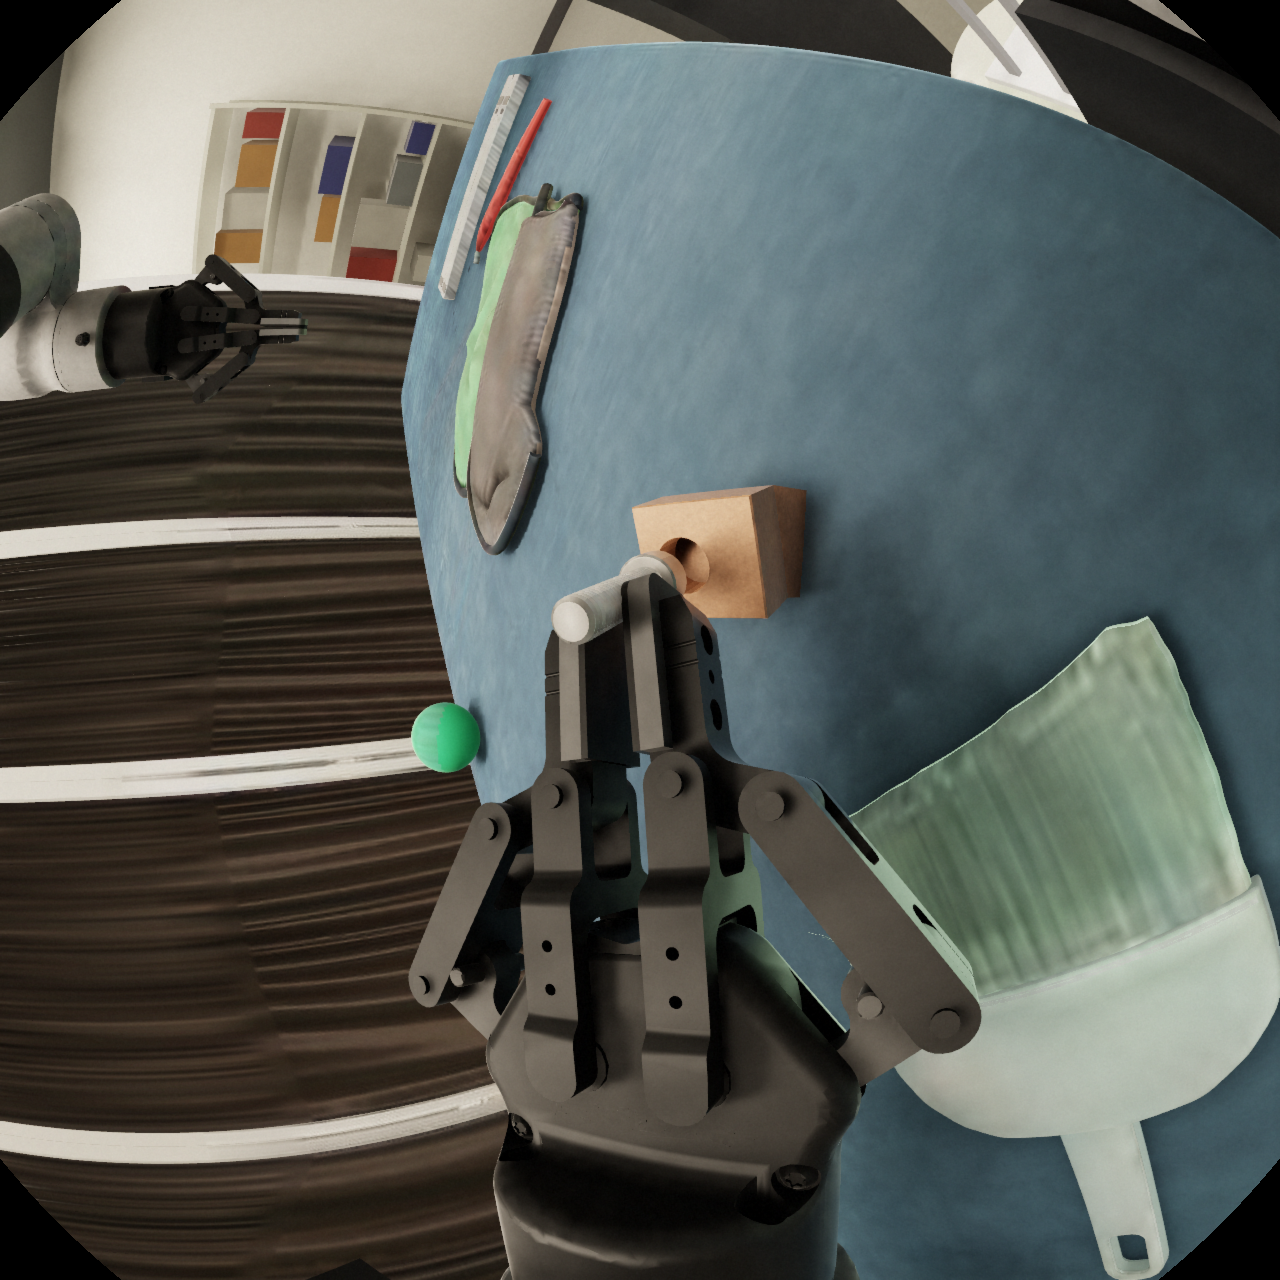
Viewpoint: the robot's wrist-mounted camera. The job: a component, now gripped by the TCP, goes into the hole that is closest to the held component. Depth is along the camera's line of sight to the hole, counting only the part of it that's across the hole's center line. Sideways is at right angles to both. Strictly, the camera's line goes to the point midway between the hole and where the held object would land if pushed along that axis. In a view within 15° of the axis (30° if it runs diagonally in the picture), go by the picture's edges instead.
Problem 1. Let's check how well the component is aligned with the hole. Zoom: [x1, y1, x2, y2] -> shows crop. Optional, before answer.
[480, 420, 810, 750]
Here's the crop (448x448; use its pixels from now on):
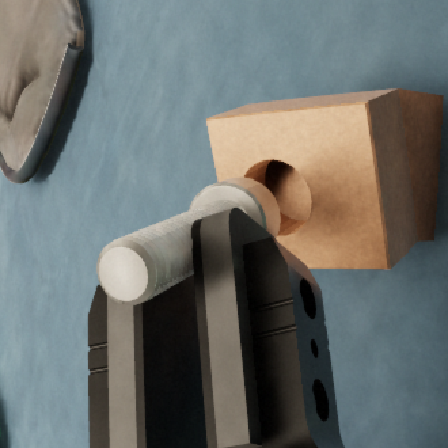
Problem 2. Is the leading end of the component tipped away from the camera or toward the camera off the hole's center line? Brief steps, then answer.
Leading end at (243, 216)
30 mm back along its center line: (180, 246)
If it were straight, that would be at (154, 269)
The difference has a component of 30.7 px toward the camera
At about 4.58 px/mm, that's 30.7 / 4.58 = 6.7 mm
Its tail end leans asin(6.7 / 30) = 13° that way, so its leading end points away from the camera
Answer: Away
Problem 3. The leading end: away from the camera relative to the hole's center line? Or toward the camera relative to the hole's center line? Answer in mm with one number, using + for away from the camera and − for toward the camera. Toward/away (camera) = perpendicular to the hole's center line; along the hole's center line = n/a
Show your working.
Leading end at (243, 216), hole at (275, 198)
Gap along the axis ≈ 14.5 mm
Pushed straight in, it lands at (277, 196)
Its miss has a component of 2.4 px toward the camera
Scale that way ≈ 3.98 px/mm
Offset = 2.4 / 3.98 = 0.6 mm
Answer: -0.6
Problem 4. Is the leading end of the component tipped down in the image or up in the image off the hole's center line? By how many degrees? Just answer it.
2 degrees down
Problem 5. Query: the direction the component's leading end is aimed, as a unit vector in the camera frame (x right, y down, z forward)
[0.37, -0.26, 0.89]
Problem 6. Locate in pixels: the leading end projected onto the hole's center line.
(241, 217)
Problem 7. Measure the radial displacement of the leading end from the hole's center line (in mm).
0.6
